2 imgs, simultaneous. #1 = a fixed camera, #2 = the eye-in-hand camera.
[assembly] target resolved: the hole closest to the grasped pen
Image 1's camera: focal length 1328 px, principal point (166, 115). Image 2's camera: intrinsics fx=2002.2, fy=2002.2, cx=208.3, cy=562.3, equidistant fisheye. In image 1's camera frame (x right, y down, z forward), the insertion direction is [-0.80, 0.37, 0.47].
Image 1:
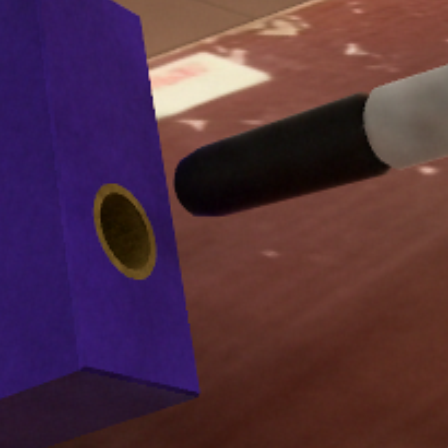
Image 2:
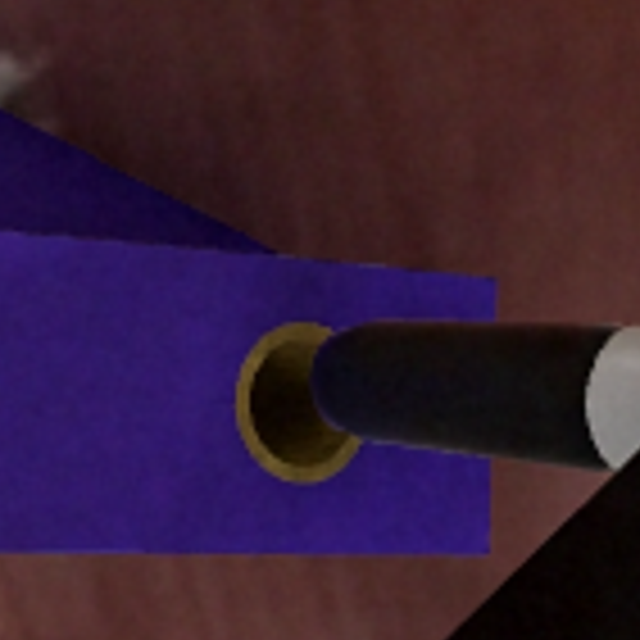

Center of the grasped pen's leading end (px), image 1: (187, 188)
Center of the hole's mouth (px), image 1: (125, 231)
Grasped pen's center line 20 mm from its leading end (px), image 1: (321, 148)
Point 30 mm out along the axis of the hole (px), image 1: (326, 147)
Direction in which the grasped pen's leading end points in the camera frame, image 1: [-0.78, 0.27, 0.56]
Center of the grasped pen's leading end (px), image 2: (340, 378)
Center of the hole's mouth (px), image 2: (304, 402)
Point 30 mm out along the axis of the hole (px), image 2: (546, 399)
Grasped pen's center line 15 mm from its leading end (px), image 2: (481, 388)
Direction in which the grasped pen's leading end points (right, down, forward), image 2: [-0.62, -0.11, 0.78]
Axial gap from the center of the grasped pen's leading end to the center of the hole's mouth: 9 mm
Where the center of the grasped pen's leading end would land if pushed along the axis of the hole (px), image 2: (274, 381)
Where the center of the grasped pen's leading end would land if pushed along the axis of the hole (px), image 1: (130, 213)

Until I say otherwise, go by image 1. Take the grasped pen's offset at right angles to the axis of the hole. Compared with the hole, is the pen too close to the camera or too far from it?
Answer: Too far

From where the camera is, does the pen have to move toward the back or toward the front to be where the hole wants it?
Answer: front

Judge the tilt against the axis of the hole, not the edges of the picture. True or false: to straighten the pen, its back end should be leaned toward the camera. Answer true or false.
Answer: false

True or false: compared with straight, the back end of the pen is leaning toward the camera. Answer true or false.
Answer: true

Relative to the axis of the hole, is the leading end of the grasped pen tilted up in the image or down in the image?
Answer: Up

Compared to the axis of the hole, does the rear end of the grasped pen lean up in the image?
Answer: No

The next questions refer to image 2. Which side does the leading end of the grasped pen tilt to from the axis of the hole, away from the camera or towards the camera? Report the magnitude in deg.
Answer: 7° towards

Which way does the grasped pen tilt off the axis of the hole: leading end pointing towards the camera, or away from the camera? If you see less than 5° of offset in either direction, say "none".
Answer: Towards
